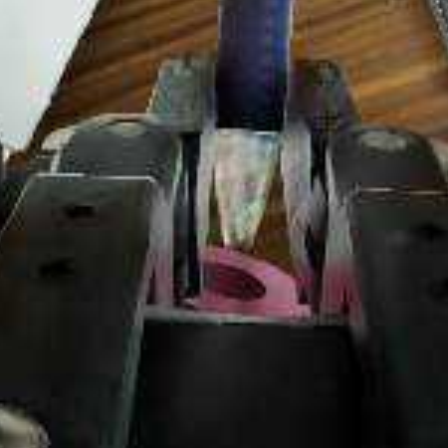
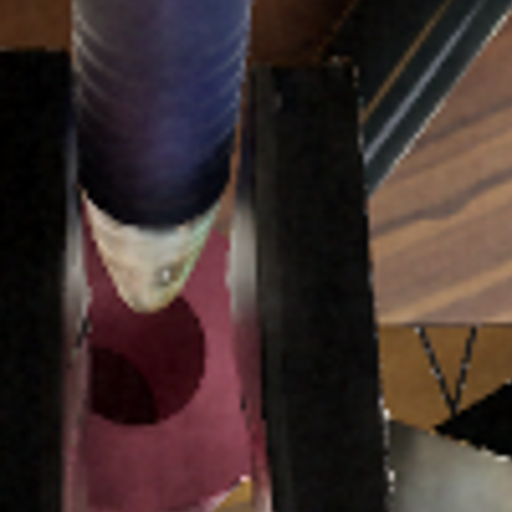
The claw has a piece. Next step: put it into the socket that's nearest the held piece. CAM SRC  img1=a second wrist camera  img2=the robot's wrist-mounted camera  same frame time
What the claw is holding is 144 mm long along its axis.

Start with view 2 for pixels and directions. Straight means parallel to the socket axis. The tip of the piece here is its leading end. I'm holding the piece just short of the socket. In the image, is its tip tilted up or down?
Down
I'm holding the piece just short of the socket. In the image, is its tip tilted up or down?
Down
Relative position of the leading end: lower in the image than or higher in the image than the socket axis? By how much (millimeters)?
higher, 3.4 mm
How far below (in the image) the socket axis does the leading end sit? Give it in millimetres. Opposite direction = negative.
-3.4
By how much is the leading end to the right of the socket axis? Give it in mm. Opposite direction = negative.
0.2
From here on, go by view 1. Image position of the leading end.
(237, 249)
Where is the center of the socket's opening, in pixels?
(227, 280)
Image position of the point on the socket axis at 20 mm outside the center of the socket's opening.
(267, 157)
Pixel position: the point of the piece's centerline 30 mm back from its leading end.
(252, 52)
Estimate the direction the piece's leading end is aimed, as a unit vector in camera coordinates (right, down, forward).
[-0.07, 1.00, 0.02]
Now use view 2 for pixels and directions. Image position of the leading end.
(148, 292)
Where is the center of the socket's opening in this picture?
(132, 349)
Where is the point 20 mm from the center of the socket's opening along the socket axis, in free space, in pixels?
(198, 250)
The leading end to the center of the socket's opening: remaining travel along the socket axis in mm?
4.0 mm
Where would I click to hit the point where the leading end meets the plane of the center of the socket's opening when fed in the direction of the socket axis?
(137, 310)
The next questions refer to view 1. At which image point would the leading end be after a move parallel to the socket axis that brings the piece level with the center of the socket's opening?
(230, 273)
